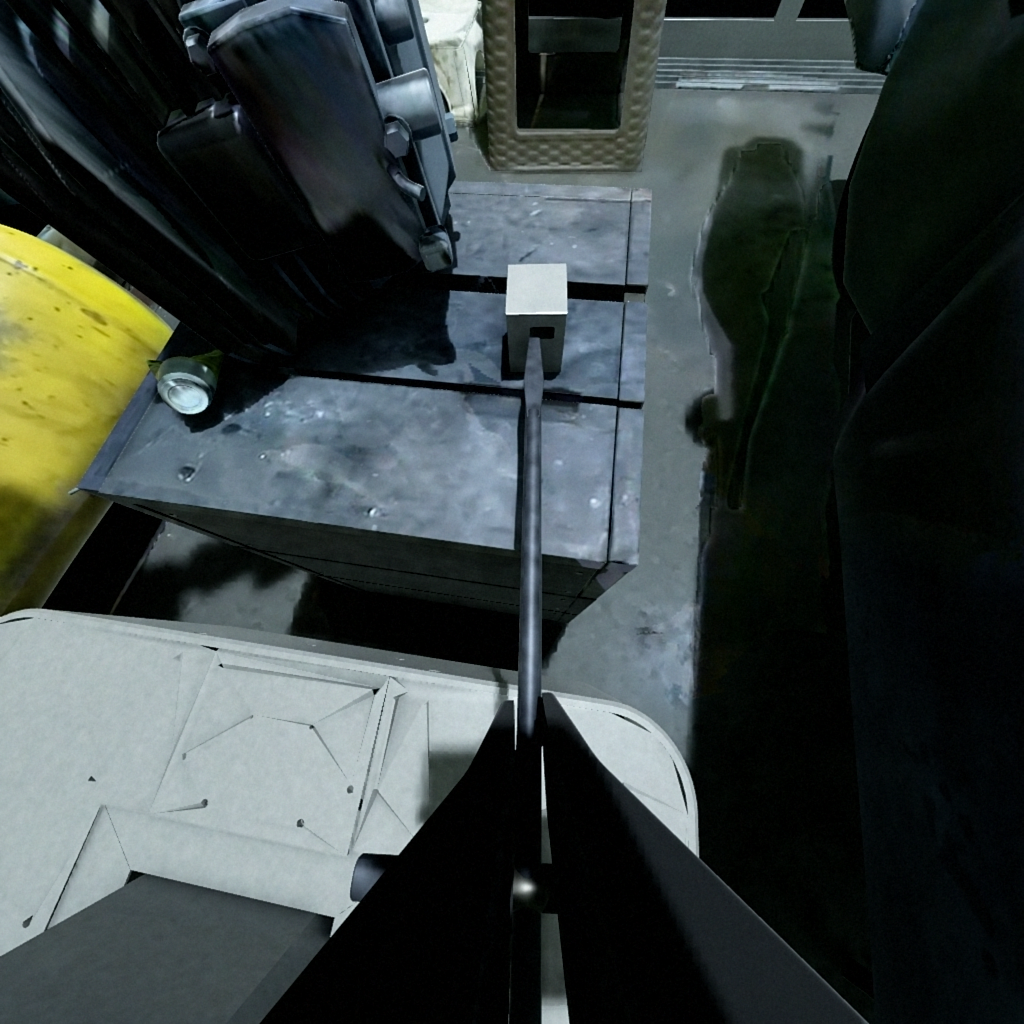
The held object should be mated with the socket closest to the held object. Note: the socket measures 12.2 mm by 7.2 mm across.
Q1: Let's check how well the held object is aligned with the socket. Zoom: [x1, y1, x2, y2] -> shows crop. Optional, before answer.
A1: [500, 290, 600, 390]
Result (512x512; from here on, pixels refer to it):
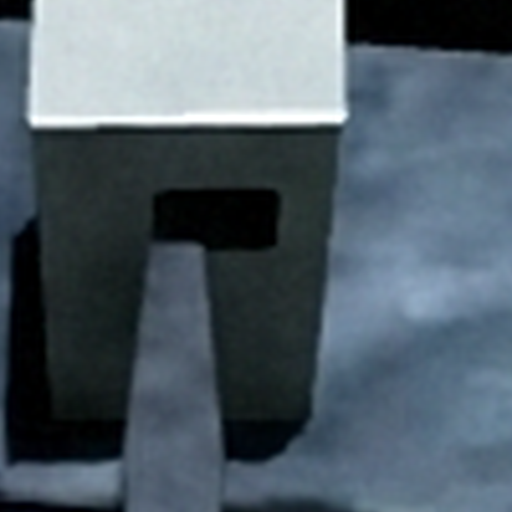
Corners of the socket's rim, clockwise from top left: (150, 189), (281, 187), (277, 249), (150, 251)
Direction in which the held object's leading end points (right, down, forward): [0.04, -0.88, 0.46]
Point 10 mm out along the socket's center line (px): (213, 301)
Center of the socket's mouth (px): (214, 220)
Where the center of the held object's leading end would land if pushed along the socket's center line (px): (175, 220)

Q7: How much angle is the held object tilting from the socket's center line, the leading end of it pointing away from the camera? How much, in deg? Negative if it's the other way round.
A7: 7
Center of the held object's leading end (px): (175, 246)
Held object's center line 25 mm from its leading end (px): (173, 434)
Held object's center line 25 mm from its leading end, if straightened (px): (171, 459)
